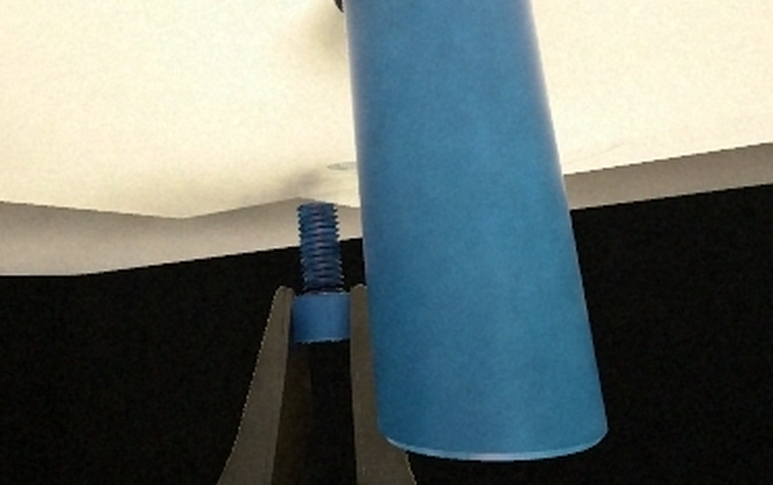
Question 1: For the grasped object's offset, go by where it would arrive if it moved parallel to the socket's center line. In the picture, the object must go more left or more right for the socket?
More right

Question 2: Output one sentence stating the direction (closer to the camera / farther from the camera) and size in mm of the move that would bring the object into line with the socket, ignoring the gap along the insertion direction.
Move it 5.0 mm farther from the camera.
